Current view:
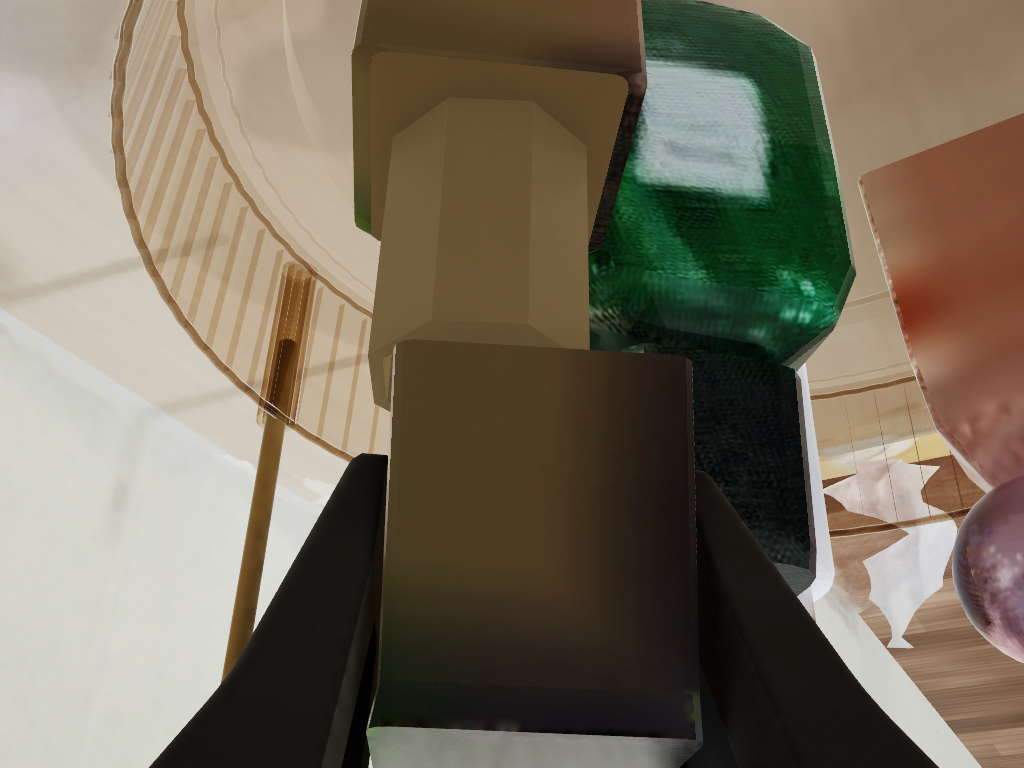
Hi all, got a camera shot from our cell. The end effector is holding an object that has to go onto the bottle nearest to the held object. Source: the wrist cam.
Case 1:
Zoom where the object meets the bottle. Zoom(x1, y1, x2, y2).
zoom(200, 158, 810, 768)
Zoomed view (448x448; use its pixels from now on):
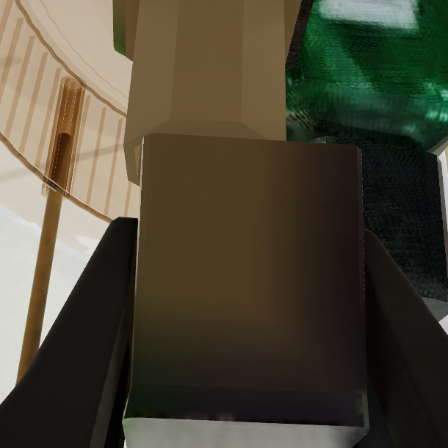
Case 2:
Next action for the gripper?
Tilt the object's back end 3° toward the camera, pivoting on its leading end. Move the object 5.5 mm left and 2.7 mm toward the camera. Then push it straight on.
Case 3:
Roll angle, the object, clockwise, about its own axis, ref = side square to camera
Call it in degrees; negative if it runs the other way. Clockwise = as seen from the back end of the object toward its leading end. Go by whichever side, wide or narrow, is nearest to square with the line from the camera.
5
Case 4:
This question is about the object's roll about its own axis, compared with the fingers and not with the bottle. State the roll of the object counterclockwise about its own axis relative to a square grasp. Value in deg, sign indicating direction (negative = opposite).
0
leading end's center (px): [243, 196]
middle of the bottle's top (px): [204, 166]
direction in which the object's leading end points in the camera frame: [0.03, -0.87, 0.49]
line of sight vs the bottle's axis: 58°
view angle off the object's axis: 63°
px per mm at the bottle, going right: 7.2
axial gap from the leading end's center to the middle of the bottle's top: 3.1 mm
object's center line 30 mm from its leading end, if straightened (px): [238, 413]
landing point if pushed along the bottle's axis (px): [243, 177]
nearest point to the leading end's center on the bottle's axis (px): [203, 185]
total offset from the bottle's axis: 6.2 mm
